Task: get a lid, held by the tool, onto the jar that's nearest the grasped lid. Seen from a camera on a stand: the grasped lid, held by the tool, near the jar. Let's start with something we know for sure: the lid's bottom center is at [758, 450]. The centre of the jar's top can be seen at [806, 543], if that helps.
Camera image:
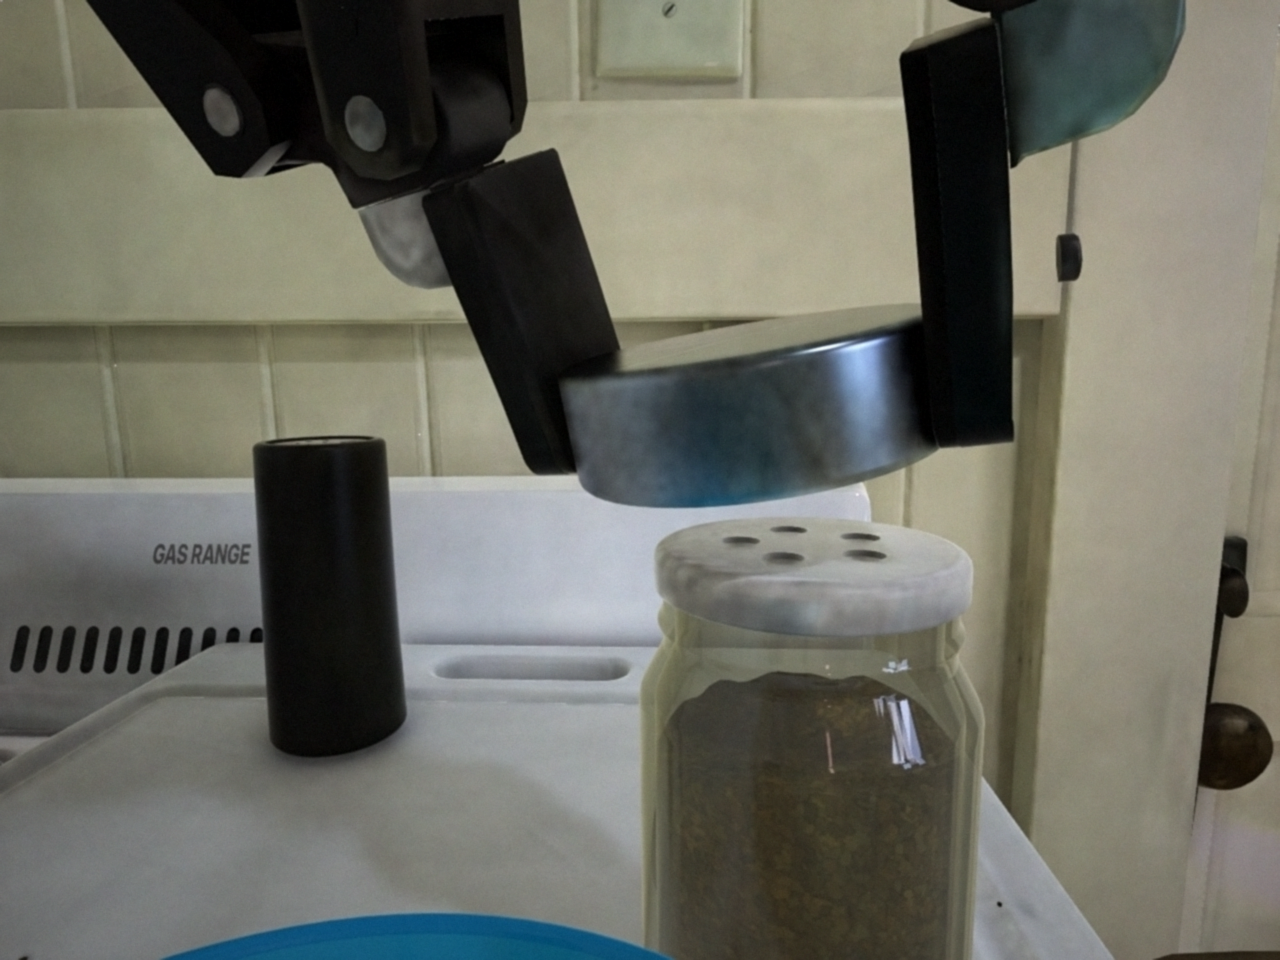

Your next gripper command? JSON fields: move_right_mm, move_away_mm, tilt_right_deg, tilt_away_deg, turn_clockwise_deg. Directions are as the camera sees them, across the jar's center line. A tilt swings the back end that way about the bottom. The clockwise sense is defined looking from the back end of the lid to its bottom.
{"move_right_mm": 6.0, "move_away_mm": 1.9, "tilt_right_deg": 8, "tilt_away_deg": 8, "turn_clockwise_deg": 0}
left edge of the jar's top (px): [655, 538]
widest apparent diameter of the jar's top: 317 px
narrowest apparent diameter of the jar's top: 70 px
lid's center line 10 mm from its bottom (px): [746, 370]
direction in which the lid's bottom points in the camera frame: [0.18, 0.95, 0.24]
